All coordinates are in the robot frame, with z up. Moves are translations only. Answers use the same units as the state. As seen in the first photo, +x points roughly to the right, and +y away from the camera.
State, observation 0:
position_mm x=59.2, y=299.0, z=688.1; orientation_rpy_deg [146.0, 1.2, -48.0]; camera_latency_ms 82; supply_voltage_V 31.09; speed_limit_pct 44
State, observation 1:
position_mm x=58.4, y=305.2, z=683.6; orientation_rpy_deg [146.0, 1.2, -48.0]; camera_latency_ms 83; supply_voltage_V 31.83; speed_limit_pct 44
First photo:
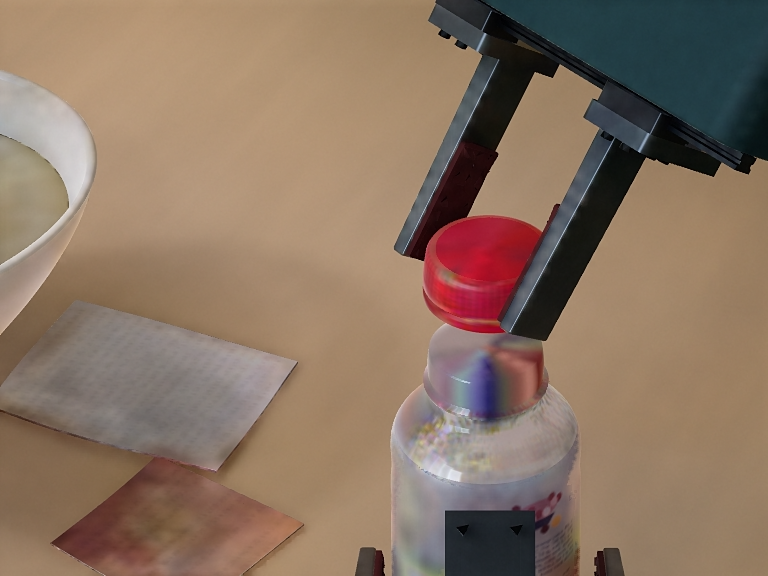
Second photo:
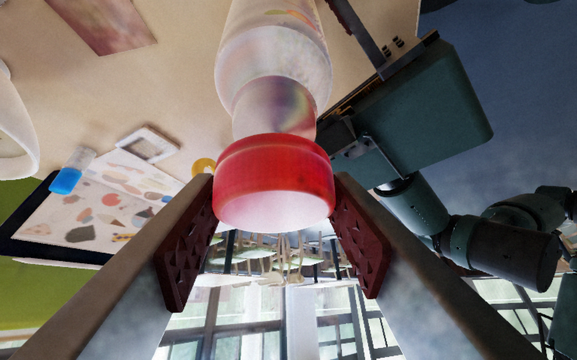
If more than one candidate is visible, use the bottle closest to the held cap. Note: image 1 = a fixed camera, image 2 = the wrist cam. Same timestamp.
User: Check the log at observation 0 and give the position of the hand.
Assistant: x=59.2, y=299.0, z=688.1

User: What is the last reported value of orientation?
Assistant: [146.0, 1.2, -48.0]

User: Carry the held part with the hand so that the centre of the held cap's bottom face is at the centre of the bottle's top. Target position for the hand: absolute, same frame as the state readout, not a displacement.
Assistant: x=57.4, y=304.1, z=664.1
